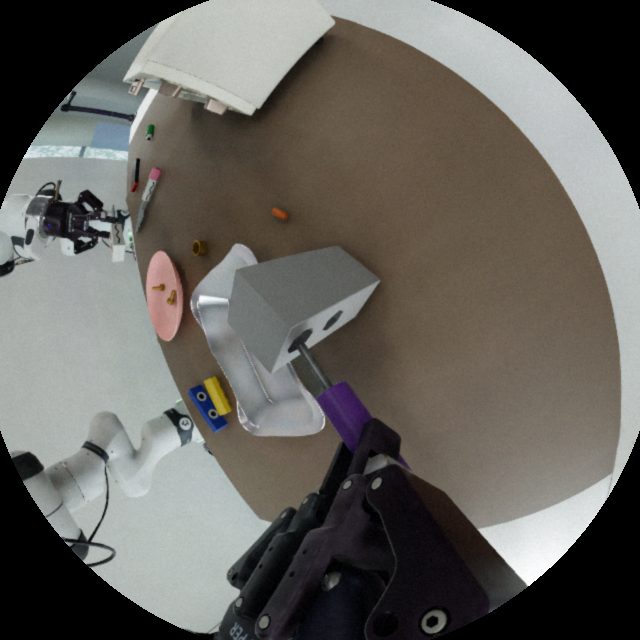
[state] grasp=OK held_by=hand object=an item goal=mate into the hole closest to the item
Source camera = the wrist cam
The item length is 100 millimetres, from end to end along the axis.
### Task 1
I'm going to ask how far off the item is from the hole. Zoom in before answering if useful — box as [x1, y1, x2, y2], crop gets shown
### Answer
[220, 320, 380, 480]
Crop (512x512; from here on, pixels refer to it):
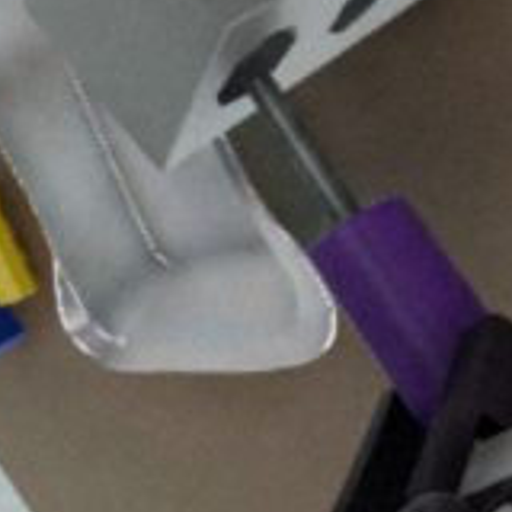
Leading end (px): (257, 80)
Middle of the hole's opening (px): (257, 66)
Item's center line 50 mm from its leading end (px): (399, 292)
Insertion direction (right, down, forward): [-0.70, -0.67, 0.27]
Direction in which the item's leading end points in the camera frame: [-0.53, -0.70, 0.49]
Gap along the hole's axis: 4 mm
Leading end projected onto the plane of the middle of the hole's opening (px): (243, 66)
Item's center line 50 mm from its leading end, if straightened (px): (438, 261)
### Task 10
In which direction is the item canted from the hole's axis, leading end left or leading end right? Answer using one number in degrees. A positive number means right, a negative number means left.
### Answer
10
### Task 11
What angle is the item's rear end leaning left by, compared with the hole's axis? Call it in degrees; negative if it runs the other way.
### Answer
10
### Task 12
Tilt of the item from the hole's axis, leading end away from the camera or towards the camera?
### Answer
Away
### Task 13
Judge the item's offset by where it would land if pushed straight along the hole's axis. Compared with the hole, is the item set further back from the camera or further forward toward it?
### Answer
Further forward
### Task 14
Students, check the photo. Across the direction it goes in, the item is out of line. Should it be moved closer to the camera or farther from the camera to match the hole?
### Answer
Farther
